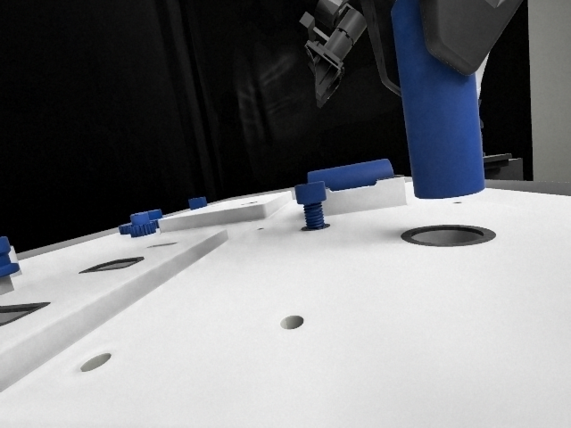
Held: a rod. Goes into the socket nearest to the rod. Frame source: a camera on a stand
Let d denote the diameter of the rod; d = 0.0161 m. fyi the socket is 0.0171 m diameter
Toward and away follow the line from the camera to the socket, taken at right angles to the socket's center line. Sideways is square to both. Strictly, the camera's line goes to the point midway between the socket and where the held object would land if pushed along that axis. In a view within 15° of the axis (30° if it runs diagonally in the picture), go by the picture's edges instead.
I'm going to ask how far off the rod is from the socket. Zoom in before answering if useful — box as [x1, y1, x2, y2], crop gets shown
[251, 0, 571, 320]
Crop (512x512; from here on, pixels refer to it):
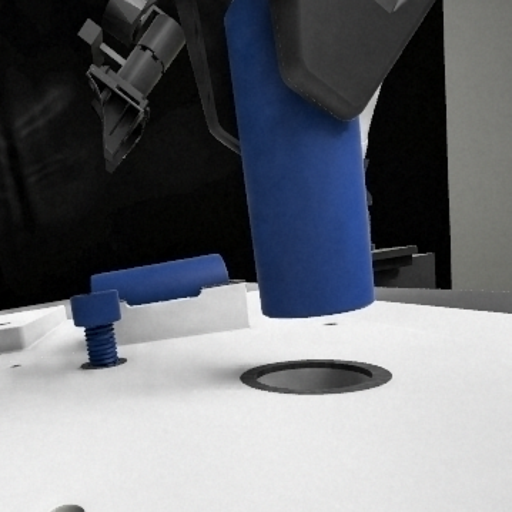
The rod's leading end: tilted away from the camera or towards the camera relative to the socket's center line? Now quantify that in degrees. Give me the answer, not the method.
1° away
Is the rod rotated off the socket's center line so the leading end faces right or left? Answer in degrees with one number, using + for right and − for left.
1
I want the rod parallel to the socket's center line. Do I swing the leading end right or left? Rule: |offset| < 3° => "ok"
ok
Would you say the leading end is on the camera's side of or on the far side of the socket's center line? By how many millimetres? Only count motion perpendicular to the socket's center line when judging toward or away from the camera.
2 mm to the far side
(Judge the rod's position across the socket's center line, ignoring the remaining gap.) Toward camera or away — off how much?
2 mm away from the camera.
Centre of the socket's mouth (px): (309, 374)
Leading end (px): (314, 309)
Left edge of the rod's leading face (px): (262, 315)
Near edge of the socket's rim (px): (309, 389)
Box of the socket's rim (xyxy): [254, 362, 372, 389]
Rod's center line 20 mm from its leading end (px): (301, 189)
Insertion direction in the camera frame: [0.17, 0.98, 0.13]
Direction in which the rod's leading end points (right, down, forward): [0.20, 0.97, 0.14]
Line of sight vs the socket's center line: 74°
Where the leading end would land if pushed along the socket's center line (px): (319, 371)
